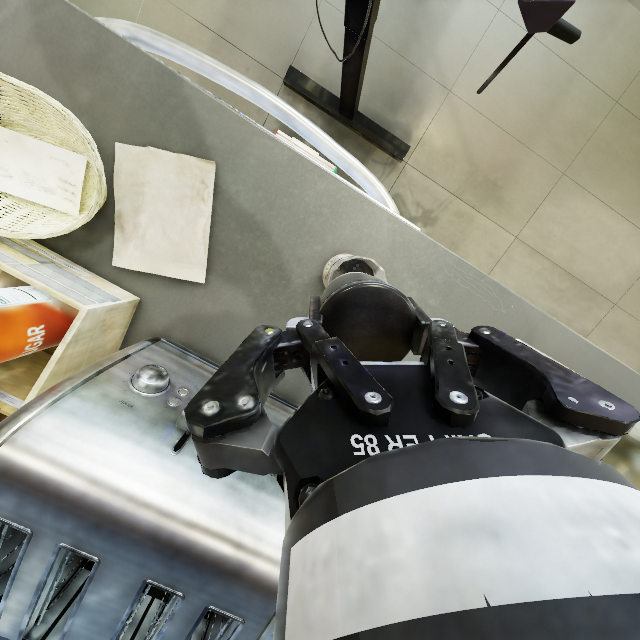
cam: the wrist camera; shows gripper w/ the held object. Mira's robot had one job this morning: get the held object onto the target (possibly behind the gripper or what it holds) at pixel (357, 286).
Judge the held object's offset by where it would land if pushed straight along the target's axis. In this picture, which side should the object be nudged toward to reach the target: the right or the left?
It should be nudged toward the right.
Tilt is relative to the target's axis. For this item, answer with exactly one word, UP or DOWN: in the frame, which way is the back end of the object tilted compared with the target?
DOWN
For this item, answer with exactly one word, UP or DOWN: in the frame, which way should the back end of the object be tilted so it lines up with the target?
UP
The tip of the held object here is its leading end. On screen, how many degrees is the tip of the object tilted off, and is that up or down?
9.0°, up
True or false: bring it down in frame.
False
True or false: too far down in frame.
True
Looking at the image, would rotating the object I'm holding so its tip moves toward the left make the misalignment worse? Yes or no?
Yes
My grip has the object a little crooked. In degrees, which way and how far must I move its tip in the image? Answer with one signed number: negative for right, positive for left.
-1.9°
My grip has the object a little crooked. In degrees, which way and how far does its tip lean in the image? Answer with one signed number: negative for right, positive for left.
1.9°
